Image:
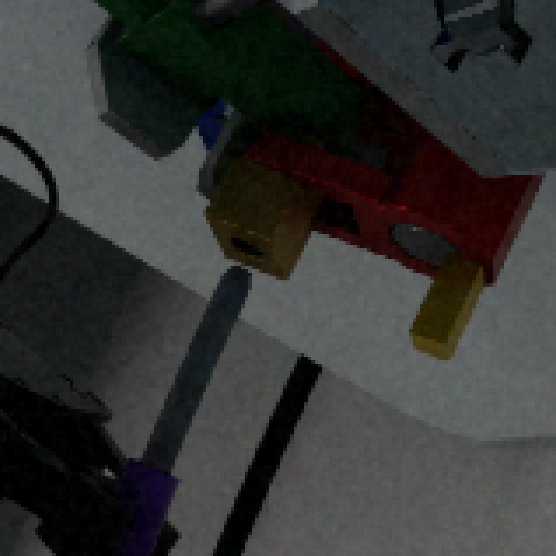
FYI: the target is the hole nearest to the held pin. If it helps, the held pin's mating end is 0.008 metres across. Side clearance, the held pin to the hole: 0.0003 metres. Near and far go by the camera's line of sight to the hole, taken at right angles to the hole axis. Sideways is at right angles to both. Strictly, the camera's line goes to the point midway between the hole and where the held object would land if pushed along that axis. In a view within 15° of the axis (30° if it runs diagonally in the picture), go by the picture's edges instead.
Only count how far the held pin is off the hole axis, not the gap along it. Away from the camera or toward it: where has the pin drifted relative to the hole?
Away from it
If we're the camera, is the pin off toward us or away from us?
away from us
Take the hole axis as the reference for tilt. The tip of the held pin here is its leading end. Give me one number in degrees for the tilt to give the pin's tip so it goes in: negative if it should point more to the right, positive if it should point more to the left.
-2°
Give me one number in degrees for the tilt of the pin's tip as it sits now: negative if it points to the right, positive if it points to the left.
+2°
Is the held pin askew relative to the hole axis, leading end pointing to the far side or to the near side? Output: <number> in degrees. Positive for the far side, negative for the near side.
-9
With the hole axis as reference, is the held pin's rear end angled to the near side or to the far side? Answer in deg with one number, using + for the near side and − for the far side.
-9
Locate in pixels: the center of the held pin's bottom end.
(242, 268)
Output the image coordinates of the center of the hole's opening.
(245, 248)
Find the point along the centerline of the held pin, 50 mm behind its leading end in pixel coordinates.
(158, 459)
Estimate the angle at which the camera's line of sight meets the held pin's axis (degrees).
82°
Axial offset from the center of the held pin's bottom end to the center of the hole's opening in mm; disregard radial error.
1.9 mm
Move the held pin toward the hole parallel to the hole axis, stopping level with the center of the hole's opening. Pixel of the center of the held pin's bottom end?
(246, 262)
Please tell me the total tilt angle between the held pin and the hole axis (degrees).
9°
